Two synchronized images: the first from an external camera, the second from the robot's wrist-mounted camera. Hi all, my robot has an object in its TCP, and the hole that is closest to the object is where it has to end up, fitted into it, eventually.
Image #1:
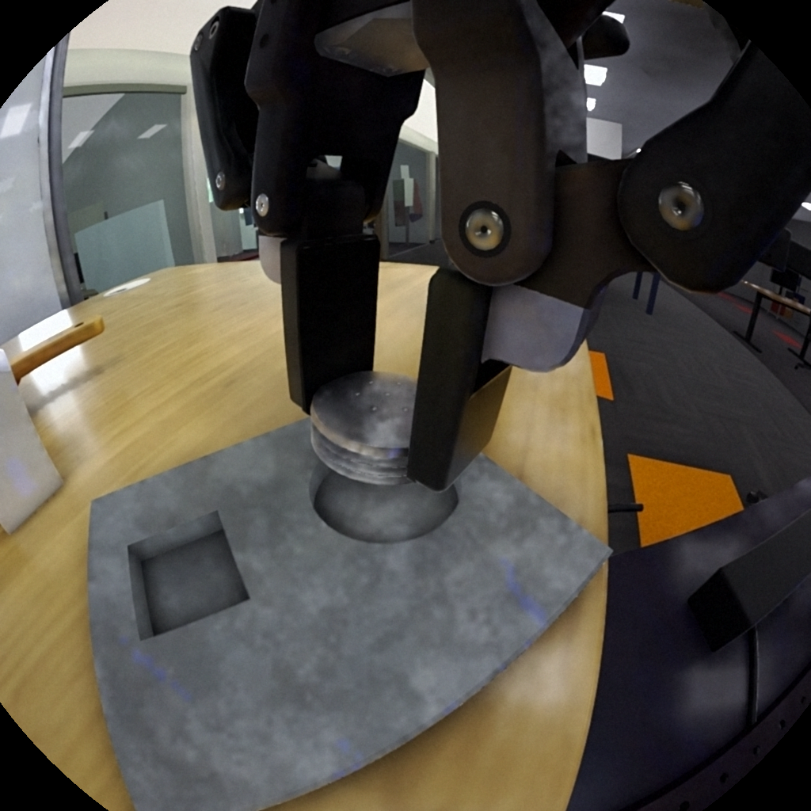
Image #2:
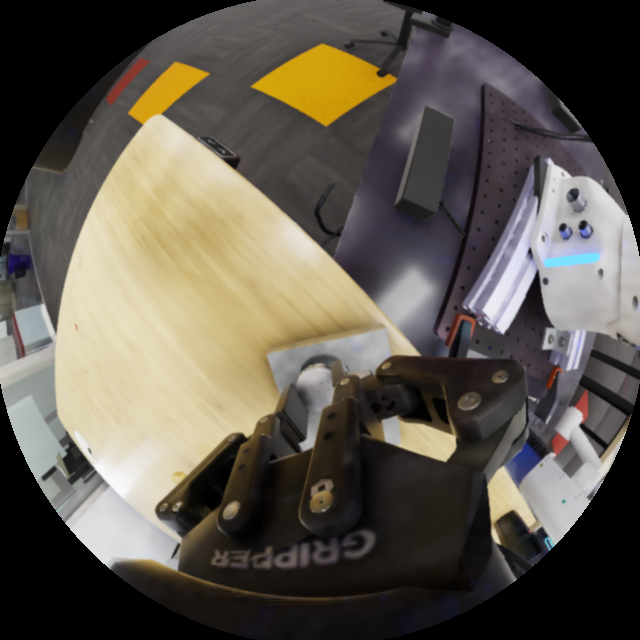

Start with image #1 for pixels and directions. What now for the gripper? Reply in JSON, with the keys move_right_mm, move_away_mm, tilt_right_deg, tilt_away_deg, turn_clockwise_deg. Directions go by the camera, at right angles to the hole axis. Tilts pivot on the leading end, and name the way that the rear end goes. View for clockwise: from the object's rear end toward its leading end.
{"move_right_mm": 0.4, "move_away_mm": -1.9, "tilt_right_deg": -8, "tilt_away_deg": -2, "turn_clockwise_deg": 0}
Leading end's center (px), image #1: (381, 436)
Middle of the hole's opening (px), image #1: (385, 480)
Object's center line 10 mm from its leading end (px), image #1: (386, 396)
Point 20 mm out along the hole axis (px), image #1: (382, 409)
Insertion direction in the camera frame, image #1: [-0.01, 0.84, 0.55]
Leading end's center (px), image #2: (320, 385)
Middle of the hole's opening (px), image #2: (324, 378)
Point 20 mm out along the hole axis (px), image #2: (322, 392)
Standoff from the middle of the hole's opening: 11.8 mm
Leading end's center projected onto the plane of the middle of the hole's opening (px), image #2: (321, 378)
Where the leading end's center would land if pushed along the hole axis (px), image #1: (383, 474)

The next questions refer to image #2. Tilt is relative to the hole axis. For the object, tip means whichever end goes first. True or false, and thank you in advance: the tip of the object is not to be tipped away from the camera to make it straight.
True

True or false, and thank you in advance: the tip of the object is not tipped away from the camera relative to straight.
False
